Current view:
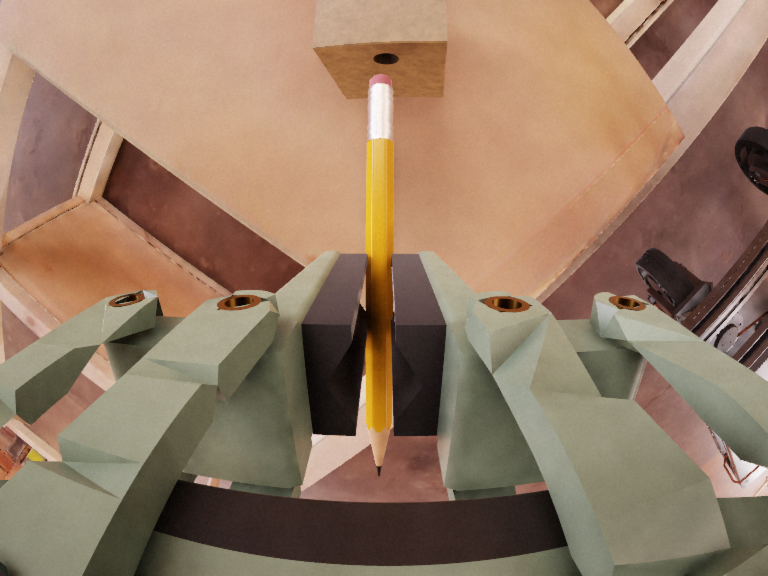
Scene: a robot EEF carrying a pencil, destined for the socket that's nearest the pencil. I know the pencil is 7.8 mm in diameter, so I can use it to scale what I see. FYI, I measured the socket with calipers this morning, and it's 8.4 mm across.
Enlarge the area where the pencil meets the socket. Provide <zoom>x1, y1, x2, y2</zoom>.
<zoom>280, 10, 460, 190</zoom>
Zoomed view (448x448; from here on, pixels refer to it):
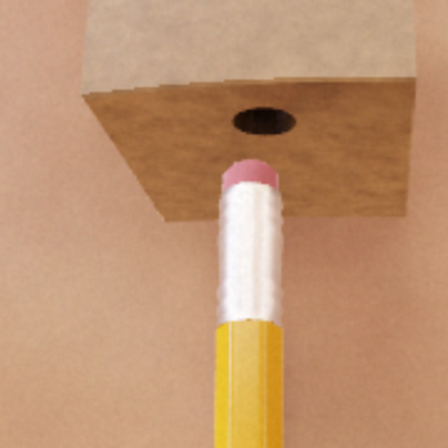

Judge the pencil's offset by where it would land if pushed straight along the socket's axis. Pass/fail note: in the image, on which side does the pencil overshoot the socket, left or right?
Left

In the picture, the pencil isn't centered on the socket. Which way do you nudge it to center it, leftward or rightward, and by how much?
Rightward, 1.5 mm

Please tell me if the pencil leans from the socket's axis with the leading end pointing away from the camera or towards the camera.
Away

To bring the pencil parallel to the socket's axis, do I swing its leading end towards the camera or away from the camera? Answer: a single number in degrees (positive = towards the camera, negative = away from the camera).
+5

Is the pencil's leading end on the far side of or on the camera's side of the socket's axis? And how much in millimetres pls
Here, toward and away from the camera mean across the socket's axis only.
5.4 mm to the camera's side

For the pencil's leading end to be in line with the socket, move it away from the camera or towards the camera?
Away
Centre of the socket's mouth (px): (264, 122)
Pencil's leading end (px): (251, 169)
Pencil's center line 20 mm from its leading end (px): (249, 314)
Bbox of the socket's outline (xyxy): [232, 107, 296, 135]
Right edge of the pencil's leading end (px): (278, 169)
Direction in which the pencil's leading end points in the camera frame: [0.01, -1.00, -0.06]
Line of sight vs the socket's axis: 62 deg
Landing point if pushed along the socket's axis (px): (252, 103)
